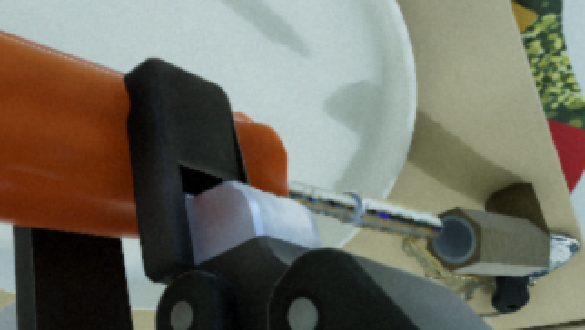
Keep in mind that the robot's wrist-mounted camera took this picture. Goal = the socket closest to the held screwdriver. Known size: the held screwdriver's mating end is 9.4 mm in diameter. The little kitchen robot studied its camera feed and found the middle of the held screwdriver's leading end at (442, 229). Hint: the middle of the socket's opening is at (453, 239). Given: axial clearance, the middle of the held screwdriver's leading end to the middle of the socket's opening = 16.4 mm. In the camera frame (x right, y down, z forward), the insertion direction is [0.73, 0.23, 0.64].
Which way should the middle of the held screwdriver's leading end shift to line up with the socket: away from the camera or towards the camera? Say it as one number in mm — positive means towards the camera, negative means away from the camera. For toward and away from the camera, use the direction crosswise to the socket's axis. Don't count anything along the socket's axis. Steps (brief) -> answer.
Leading end at (442, 229), socket at (453, 239)
Gap along the axis ≈ 16.4 mm
Pushed straight in, it lands at (466, 232)
Its miss has a component of 12.6 px towards the camera
Scale that way ≈ 2.88 px/mm
Offset = 12.6 / 2.88 = 4.4 mm
Answer: -4.4

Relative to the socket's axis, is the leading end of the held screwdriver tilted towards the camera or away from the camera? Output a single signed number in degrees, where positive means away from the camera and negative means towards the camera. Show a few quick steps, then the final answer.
If it were straight, the held screwdriver would be seen about 27° from end-on
It's seen about 24° from end-on
Its tail end leans 27 - 24 = 3° towards the camera, so its leading end points away from the camera
Answer: +3

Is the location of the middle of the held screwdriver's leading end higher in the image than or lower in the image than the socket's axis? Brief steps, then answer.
Leading end at (442, 229), socket at (453, 239)
Gap along the axis ≈ 16.4 mm
Pushed straight in, it lands at (466, 232)
Its miss has a component of 7.9 px up in the image
Scale that way ≈ 3.02 px/mm
Offset = 7.9 / 3.02 = 2.6 mm
Answer: higher

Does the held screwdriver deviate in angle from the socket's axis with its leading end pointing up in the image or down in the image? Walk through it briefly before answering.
Leading end at (442, 229)
50 mm back along its center line: (363, 211)
If it were straight, that would be at (354, 217)
The difference has a component of 7.7 px up in the image
At about 3.7 px/mm, that's 7.7 / 3.7 = 2.1 mm
Its tail end leans asin(2.1 / 50) = 2° that way, so its leading end points down in the image
Answer: down

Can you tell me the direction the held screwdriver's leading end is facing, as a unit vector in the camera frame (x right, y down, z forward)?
[0.69, 0.28, 0.67]

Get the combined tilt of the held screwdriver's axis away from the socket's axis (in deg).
4°
